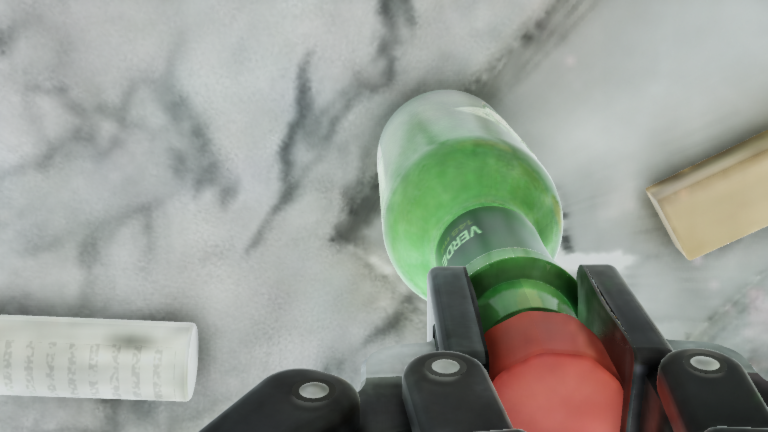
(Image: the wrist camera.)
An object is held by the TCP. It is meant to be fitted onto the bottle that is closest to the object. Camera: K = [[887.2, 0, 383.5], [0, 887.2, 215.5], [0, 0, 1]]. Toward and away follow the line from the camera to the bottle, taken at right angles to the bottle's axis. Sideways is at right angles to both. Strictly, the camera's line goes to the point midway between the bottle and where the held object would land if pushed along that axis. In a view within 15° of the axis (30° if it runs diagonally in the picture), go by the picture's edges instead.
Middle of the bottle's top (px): (533, 362)
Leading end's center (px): (536, 372)
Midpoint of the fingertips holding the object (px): (517, 310)
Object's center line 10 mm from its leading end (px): (548, 403)
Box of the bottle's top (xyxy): [475, 307, 591, 414]
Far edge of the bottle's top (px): (553, 411)
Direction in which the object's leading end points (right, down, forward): [-0.03, -0.33, 0.94]
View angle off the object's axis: 31.1°
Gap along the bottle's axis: 3.4 mm
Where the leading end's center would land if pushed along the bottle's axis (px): (532, 363)
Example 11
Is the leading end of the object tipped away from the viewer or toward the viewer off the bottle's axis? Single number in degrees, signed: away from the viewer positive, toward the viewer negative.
-2.9
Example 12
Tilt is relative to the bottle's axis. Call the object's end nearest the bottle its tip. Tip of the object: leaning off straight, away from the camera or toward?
Toward
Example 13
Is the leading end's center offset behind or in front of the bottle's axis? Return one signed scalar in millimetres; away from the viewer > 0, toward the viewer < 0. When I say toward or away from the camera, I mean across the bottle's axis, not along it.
0.2
